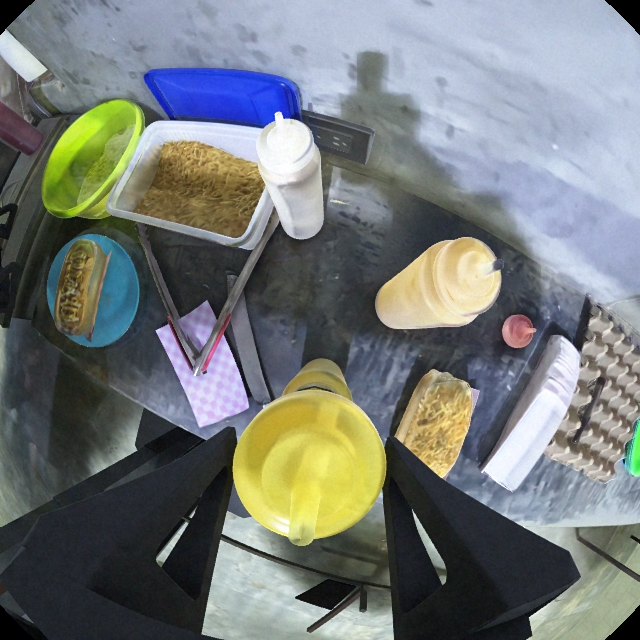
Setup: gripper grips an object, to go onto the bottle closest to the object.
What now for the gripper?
Tilt the object's tail end 4° down in the image, pivoting on its leading end. Shift the object 3.7 mm left and 14.4 mm down in the image. Then slide it straight on.

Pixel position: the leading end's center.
(310, 460)

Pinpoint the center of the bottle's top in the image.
(314, 418)

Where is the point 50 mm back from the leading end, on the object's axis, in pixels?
(302, 529)

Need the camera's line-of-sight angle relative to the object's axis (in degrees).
20°

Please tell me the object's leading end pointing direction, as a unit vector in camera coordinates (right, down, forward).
[0.00, 0.13, 0.99]

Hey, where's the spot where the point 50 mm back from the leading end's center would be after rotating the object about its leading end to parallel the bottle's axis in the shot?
(297, 540)

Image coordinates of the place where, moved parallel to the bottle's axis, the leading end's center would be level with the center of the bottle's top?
(319, 400)

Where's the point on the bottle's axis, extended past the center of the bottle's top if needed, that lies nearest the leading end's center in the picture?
(301, 491)
